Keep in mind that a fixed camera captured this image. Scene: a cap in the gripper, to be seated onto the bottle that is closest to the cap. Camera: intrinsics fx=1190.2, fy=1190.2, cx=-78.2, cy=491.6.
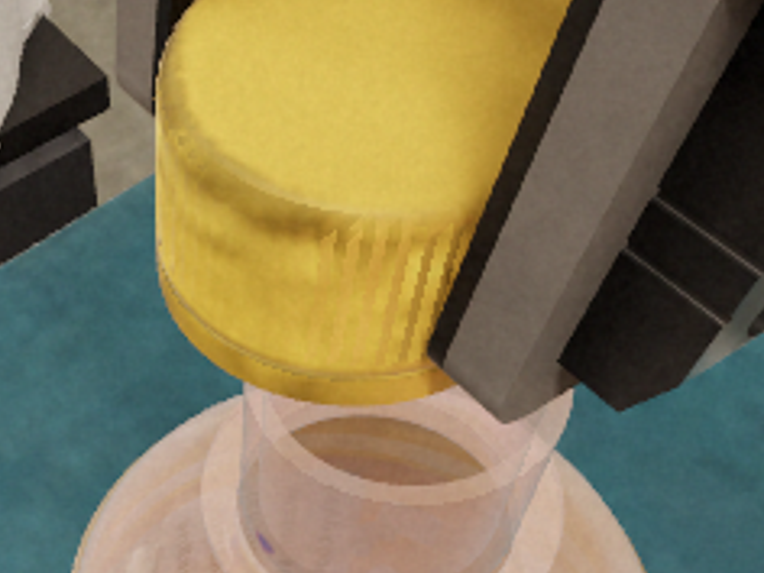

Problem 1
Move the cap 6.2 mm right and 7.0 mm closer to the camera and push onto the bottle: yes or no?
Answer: Yes. It's already straight, so go ahead.
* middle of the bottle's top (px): (403, 371)
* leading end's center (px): (346, 250)
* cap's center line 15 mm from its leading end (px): (369, 112)
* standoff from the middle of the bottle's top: 5.8 mm
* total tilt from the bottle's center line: 1 degree
